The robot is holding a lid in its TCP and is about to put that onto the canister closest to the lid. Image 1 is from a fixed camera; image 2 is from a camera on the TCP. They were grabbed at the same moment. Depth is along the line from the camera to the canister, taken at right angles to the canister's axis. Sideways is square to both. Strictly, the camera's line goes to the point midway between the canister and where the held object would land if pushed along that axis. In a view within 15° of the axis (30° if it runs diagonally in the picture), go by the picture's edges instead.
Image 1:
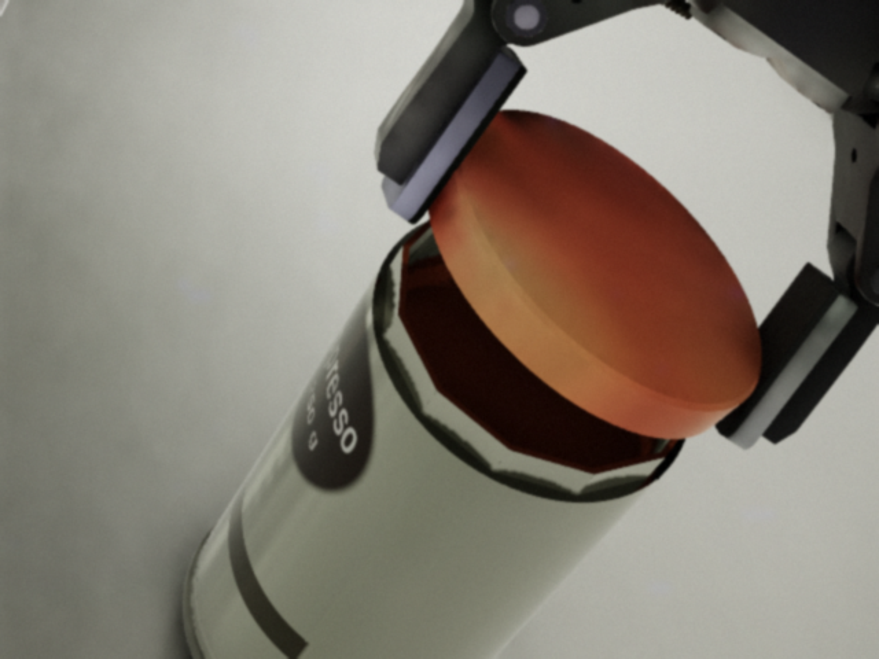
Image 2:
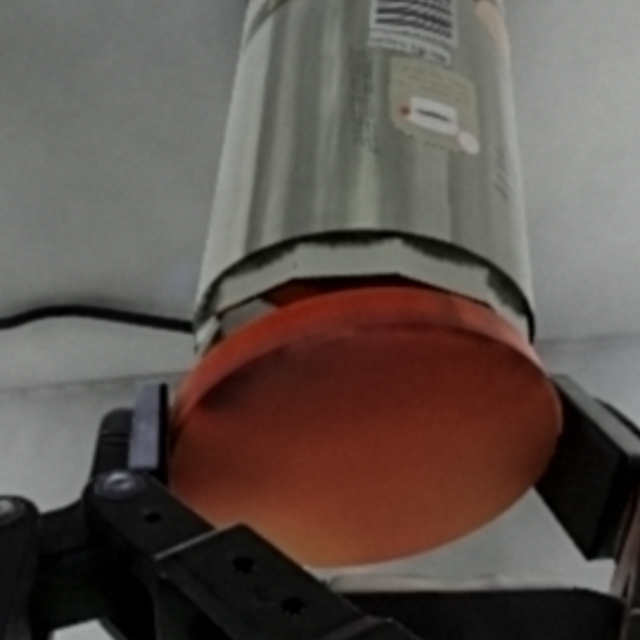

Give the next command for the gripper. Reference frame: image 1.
Tilt the lid's rear end 6.2 degrees left and 14.7 degrees towards the camera, pivoting on its leading end. Then slide it straight on.
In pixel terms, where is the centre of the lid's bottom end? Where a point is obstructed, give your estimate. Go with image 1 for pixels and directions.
(582, 285)
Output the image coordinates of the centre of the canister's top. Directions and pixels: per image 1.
(554, 326)
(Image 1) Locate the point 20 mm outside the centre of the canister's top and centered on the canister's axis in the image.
(598, 268)
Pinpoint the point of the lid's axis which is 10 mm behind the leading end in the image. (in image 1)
(614, 253)
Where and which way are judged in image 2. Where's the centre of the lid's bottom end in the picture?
(350, 431)
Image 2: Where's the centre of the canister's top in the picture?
(354, 377)
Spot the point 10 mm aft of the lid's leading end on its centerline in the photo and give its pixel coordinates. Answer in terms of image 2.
(358, 470)
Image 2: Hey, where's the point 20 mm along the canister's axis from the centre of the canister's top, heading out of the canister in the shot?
(350, 460)
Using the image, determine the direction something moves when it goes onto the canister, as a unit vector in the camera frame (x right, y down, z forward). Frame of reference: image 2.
[0.14, -0.87, 0.48]
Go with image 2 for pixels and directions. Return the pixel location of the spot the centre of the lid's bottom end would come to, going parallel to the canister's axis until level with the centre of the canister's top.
(352, 376)
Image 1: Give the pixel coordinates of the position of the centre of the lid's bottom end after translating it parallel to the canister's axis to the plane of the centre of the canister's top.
(553, 324)
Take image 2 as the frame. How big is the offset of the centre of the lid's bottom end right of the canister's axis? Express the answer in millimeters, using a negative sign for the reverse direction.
-0.3
